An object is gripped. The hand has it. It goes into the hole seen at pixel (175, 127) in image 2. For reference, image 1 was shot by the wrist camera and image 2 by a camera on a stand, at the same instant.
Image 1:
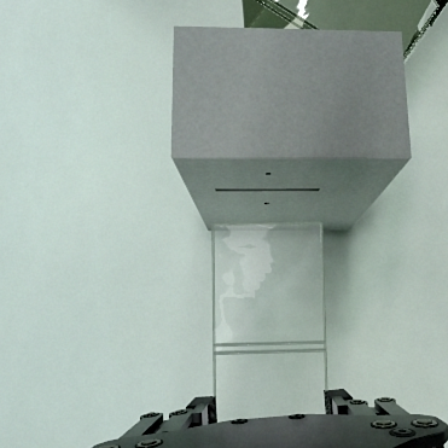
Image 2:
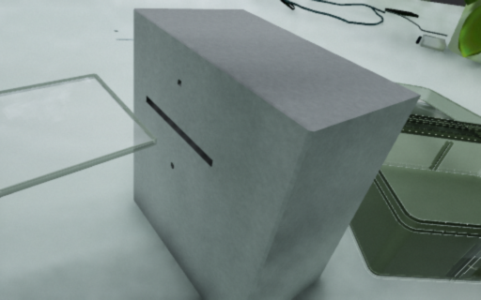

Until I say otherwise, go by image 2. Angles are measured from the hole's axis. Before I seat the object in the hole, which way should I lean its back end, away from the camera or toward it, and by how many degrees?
Toward the camera, by 3 degrees.
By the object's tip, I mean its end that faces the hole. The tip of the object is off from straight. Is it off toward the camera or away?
toward
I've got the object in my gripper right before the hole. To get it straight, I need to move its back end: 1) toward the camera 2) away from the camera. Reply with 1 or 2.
1
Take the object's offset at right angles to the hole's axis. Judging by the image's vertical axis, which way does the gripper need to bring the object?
Down
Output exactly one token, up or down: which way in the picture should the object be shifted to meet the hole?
down
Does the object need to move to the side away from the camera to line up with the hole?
Yes
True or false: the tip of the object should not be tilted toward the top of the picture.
True
